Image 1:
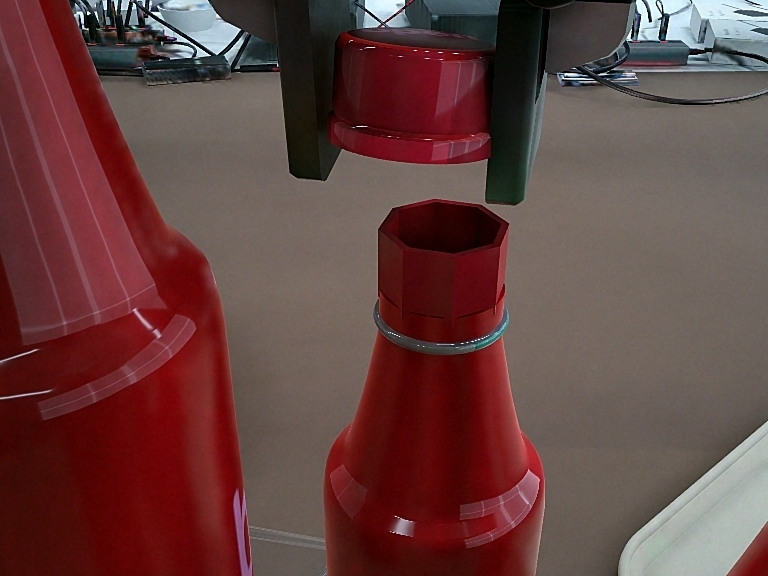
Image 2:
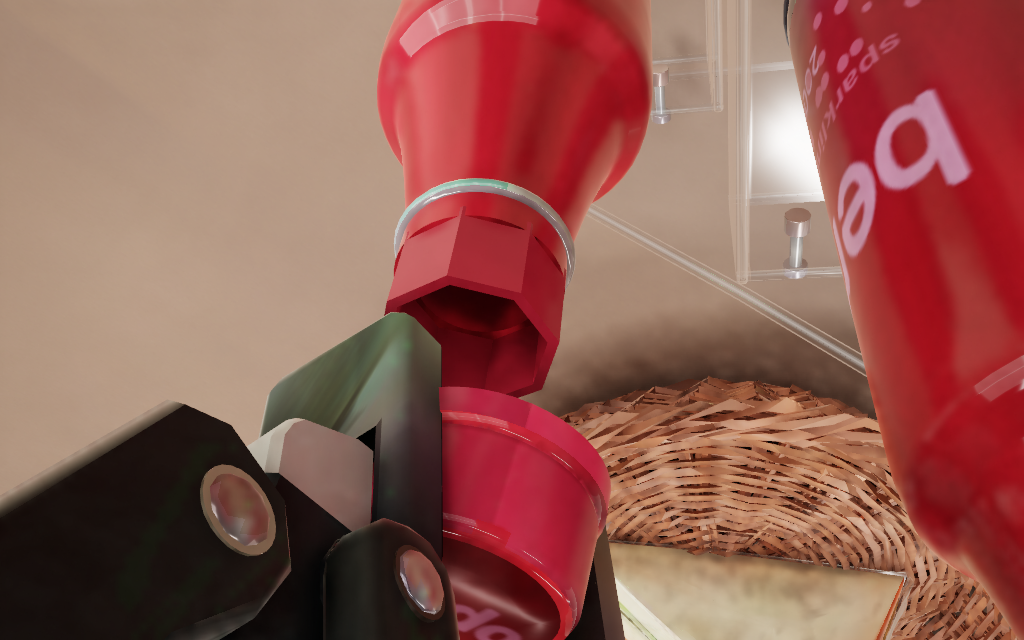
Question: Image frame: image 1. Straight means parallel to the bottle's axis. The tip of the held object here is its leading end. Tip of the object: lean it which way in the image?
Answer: Right
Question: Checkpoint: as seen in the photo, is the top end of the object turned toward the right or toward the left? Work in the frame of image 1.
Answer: right
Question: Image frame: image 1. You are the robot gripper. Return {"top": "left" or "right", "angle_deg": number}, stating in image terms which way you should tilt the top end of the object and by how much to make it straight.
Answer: {"top": "left", "angle_deg": 4}
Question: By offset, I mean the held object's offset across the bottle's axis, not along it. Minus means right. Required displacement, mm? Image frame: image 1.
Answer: -6 mm
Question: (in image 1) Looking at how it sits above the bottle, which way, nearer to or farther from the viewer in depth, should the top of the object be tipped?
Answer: Toward the viewer
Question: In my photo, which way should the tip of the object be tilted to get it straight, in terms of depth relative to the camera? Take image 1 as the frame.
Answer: Away from the camera
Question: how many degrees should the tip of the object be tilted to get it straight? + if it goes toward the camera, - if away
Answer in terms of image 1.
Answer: -8°
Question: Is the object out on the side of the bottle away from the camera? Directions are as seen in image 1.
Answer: No
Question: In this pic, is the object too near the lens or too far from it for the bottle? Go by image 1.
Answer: Too near
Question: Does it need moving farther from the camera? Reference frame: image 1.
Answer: Yes.
